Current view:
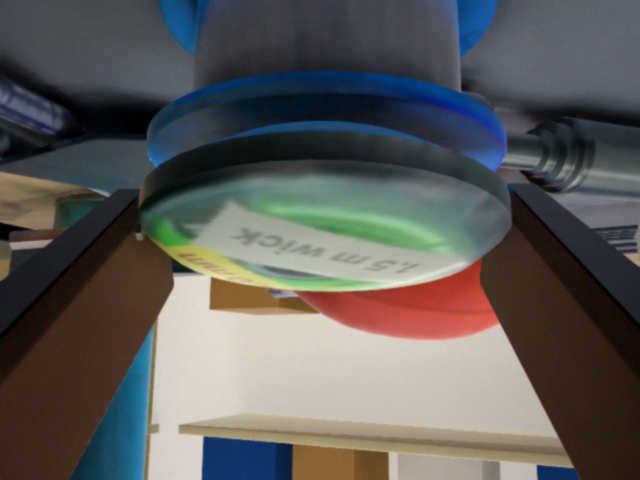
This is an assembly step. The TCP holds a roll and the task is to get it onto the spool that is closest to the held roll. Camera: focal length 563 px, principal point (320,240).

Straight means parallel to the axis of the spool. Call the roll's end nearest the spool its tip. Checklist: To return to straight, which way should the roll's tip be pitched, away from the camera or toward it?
The tip should be pitched 6° toward the camera.
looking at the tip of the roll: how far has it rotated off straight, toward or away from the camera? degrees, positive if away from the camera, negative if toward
+6°
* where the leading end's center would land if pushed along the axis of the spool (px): (324,139)
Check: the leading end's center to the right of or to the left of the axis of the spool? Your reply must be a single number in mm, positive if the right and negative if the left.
-0.2
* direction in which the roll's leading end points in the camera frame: [0.02, -0.95, 0.30]
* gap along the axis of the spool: 6.3 mm
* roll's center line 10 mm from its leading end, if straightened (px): (324,253)
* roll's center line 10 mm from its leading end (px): (323,251)
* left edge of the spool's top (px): (152,168)
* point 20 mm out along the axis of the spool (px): (325,290)
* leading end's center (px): (324,182)
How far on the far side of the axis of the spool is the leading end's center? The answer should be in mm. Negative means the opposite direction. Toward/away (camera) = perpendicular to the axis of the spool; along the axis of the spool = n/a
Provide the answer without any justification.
-13.3
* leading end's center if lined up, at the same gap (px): (325,206)
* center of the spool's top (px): (326,169)
